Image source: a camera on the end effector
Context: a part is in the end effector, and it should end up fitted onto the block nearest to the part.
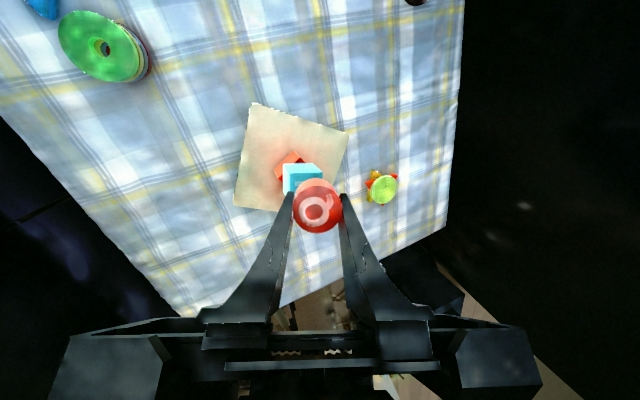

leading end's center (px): (315, 198)
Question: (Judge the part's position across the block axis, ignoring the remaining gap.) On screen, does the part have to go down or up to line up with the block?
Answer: Down
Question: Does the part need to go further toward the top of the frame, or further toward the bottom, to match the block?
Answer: Further toward the bottom
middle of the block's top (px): (306, 189)
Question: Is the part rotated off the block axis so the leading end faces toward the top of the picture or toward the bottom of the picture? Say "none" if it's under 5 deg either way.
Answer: down
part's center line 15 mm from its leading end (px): (316, 204)
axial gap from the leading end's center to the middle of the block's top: 26.9 mm
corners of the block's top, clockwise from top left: (289, 173), (323, 172), (321, 203), (289, 206)
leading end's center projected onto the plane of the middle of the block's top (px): (305, 185)
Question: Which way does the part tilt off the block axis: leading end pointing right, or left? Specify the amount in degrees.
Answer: 14 deg right
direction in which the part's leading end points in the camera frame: [-0.07, -0.26, 0.96]
